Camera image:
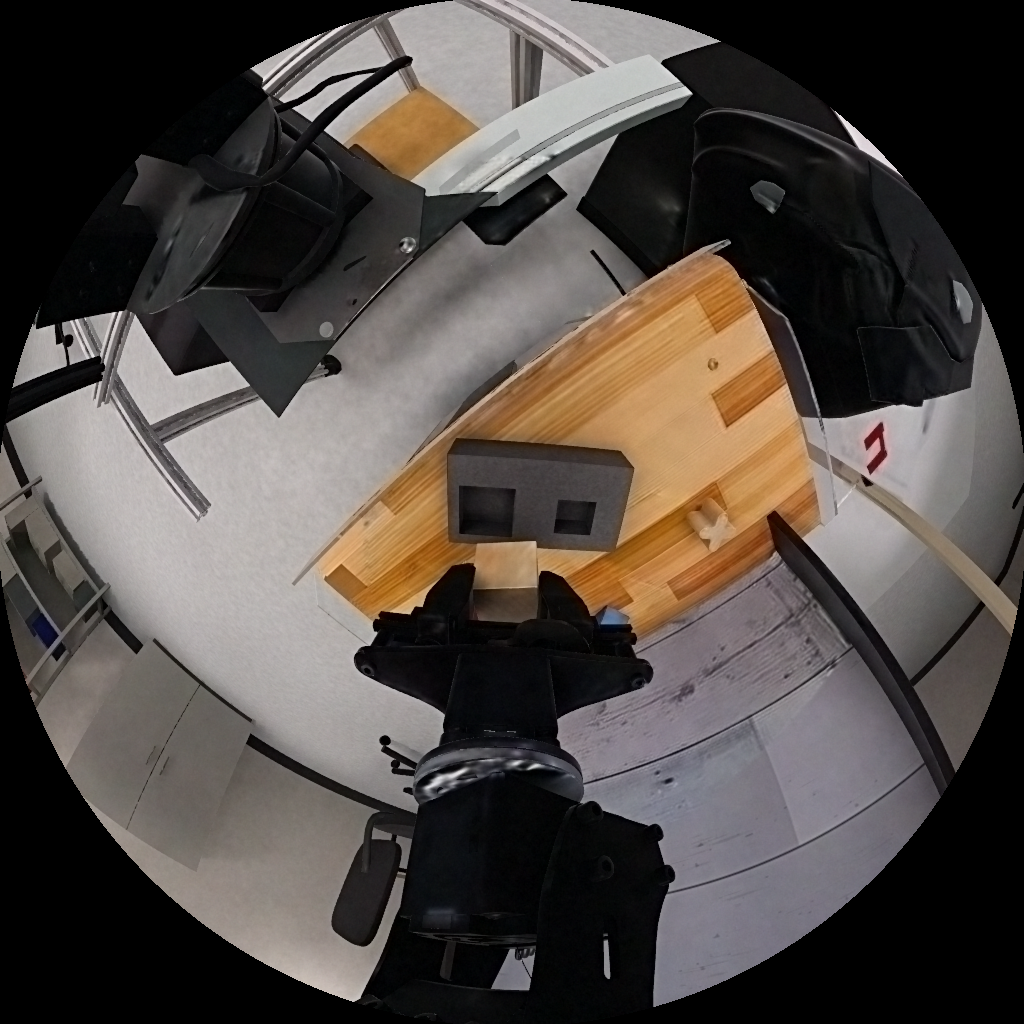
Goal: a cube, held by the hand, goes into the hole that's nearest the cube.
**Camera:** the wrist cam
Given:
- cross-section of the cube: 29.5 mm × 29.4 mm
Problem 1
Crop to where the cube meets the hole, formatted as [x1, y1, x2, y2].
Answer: [430, 410, 640, 620]
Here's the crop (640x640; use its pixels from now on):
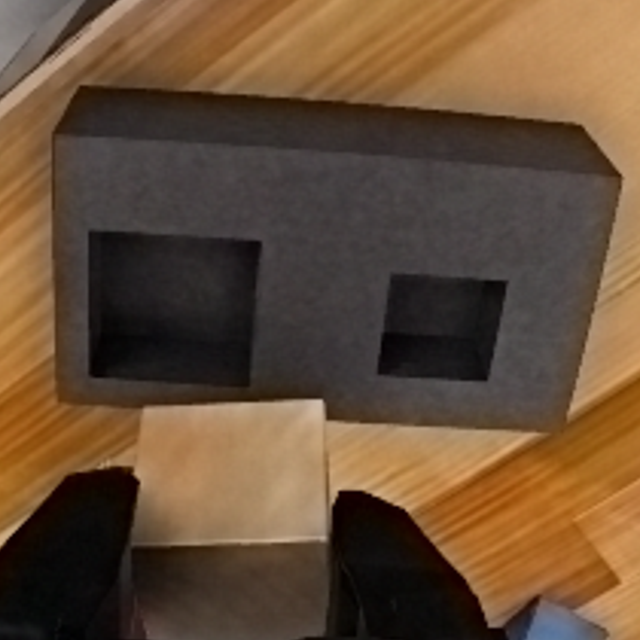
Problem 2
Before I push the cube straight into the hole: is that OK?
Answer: No. Tilt the cube's rear end 9.6 deg toward the camera, pivoting on its leading end. Roll it 8.9 deg clockwise, as seen from its rear end. Move the cube 15 mm left and 9 mm toward the camera. Then push it straight in.
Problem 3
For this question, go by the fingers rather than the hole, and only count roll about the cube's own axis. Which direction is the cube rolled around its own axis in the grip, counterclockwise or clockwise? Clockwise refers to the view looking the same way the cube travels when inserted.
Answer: counterclockwise
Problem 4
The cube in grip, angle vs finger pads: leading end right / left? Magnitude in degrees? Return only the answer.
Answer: right, 0.1 deg
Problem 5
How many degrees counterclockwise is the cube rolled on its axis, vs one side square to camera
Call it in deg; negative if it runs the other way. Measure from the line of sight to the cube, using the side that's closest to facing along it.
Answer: 7.7
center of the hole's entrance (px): (171, 311)
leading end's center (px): (241, 464)
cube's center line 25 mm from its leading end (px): (235, 581)
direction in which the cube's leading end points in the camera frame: [0.03, -0.62, 0.79]
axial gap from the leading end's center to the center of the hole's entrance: 35 mm
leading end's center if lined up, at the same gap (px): (155, 413)
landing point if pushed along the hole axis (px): (245, 357)
